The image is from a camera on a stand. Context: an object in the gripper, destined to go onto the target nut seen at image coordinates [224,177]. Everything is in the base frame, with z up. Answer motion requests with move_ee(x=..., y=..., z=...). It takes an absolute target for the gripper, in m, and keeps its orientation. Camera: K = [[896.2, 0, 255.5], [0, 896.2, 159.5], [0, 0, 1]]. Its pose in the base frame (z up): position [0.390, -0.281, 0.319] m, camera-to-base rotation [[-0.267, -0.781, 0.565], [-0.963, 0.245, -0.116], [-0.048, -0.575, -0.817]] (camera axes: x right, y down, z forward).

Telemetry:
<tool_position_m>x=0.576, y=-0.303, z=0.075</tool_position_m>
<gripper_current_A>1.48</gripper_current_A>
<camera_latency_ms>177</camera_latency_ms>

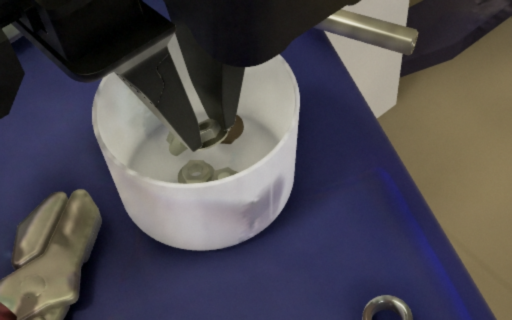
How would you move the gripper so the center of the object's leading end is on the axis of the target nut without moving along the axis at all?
move_ee(x=0.572, y=-0.306, z=0.075)
